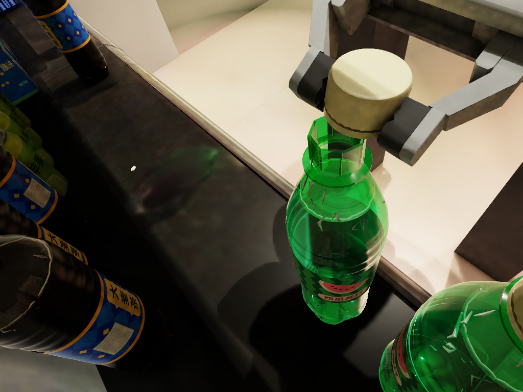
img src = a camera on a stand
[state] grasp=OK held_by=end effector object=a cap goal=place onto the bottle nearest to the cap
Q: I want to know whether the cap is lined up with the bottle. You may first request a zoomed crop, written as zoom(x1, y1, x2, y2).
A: zoom(250, 0, 450, 200)
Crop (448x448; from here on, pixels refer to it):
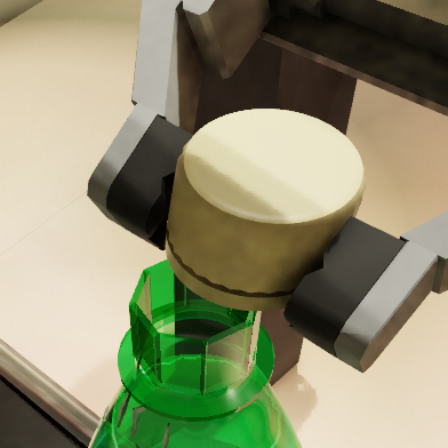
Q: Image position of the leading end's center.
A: [249, 247]
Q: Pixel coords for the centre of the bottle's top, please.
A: [196, 295]
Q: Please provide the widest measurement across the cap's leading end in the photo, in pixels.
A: 171
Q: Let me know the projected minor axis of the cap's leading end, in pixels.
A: 119
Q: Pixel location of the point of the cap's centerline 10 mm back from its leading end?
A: [260, 204]
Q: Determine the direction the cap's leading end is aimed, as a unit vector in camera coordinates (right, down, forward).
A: [0.07, 0.51, 0.86]
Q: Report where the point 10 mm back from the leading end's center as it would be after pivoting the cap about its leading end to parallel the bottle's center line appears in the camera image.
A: [253, 203]
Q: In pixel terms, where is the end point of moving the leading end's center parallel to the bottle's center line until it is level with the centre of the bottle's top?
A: [246, 277]
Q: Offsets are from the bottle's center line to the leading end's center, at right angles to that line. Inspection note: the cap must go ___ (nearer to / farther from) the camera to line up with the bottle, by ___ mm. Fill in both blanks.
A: Nearer to, 4.9 mm
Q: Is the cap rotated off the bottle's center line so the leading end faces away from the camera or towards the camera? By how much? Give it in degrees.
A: 2 deg away
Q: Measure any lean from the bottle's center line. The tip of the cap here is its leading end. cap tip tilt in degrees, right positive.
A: -7
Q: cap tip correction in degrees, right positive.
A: 7
